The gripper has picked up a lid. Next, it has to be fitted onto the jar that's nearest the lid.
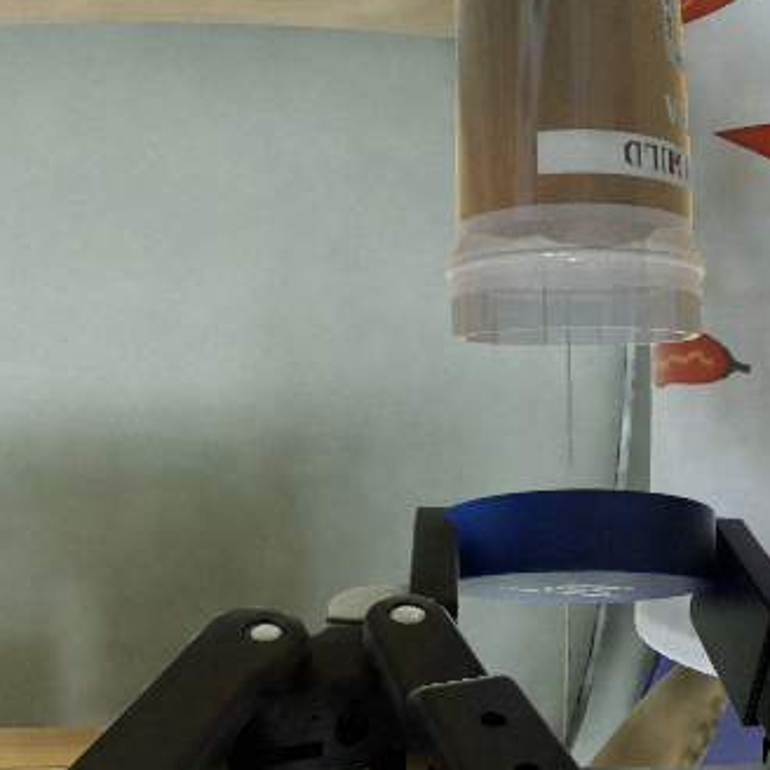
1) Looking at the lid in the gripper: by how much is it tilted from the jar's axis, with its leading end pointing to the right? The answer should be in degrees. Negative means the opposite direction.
-0.8
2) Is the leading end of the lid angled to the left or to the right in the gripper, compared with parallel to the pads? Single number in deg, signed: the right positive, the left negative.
-0.9
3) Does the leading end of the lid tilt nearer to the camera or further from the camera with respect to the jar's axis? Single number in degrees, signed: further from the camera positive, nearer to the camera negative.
18.0
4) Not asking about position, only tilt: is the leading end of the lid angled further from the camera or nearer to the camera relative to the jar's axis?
Further
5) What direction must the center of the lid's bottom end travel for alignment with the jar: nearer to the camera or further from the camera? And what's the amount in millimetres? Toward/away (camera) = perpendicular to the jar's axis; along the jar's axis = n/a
Hard to tell from this view: somewhere between 15.0 mm nearer and 9.0 mm further. A closer look or another angle would help.
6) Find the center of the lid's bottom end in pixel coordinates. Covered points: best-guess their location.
x=577, y=519
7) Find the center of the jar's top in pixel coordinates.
x=575, y=338
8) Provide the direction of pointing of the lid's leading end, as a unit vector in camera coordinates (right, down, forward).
[0.03, -0.97, 0.26]
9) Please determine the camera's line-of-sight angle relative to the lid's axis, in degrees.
79.0°
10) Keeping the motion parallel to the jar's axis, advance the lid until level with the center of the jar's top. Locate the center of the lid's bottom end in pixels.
x=576, y=339
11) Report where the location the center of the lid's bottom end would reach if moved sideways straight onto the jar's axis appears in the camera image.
x=577, y=520
